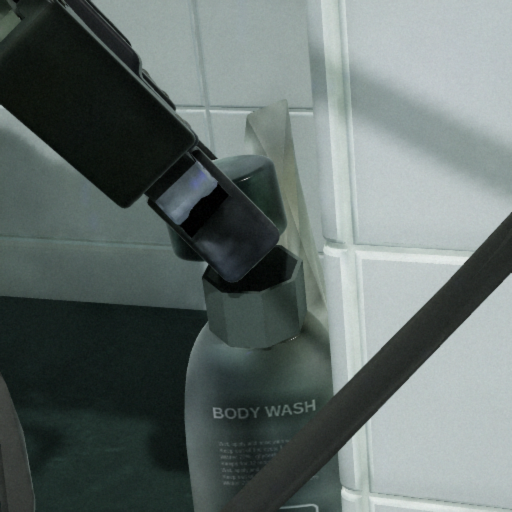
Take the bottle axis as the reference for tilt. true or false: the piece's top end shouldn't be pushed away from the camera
true
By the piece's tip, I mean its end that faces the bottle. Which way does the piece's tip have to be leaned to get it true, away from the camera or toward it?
Away
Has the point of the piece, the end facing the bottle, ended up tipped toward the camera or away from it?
Toward the camera
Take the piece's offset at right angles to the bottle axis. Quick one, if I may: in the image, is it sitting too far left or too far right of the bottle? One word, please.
left
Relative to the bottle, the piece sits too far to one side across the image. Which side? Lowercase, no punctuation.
left
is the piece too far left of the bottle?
yes
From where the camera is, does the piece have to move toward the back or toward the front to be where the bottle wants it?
front
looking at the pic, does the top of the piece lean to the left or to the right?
left
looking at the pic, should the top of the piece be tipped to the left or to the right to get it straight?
right
